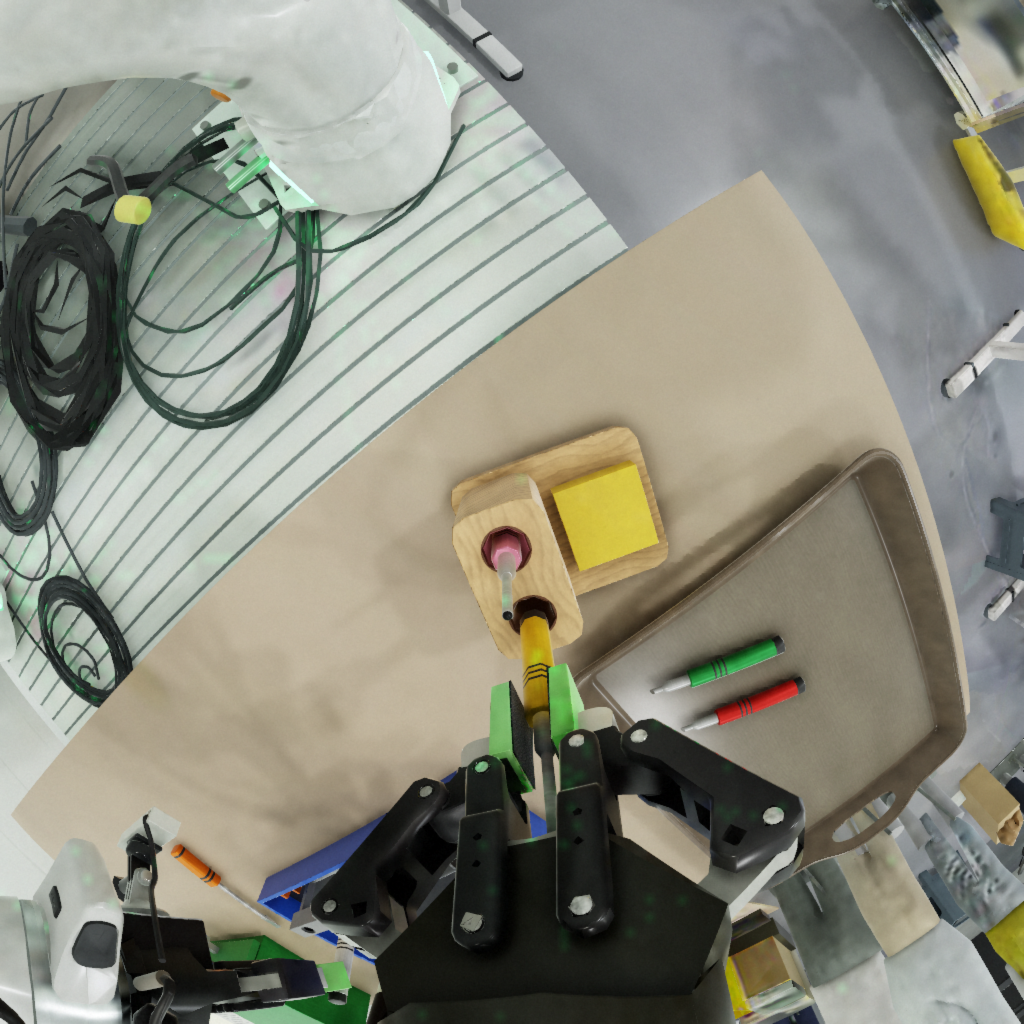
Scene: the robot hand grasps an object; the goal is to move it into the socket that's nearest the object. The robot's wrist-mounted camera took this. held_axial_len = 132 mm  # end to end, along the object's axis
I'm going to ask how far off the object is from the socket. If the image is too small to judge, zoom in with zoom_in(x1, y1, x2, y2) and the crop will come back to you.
zoom_in(470, 560, 590, 680)
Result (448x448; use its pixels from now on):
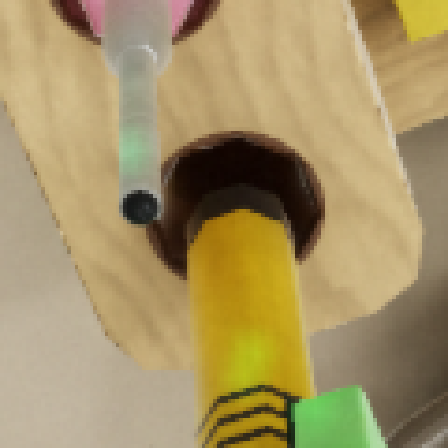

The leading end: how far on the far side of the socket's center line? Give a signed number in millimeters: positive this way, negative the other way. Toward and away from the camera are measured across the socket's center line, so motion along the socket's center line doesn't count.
0.4

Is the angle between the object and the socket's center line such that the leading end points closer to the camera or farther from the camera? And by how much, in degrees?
closer, 2.4°

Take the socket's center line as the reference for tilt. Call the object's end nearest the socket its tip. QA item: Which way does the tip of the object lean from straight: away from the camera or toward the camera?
The tip leans 2.4° toward the camera.

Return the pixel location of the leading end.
(238, 224)

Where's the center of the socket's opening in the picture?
(234, 213)

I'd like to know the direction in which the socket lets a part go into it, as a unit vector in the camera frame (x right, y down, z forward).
[-0.02, -0.27, 0.96]

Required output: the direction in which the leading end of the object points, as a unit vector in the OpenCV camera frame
[-0.01, -0.31, 0.95]

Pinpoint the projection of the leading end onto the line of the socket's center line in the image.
(235, 222)

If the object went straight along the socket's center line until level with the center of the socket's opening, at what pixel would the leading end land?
(237, 215)
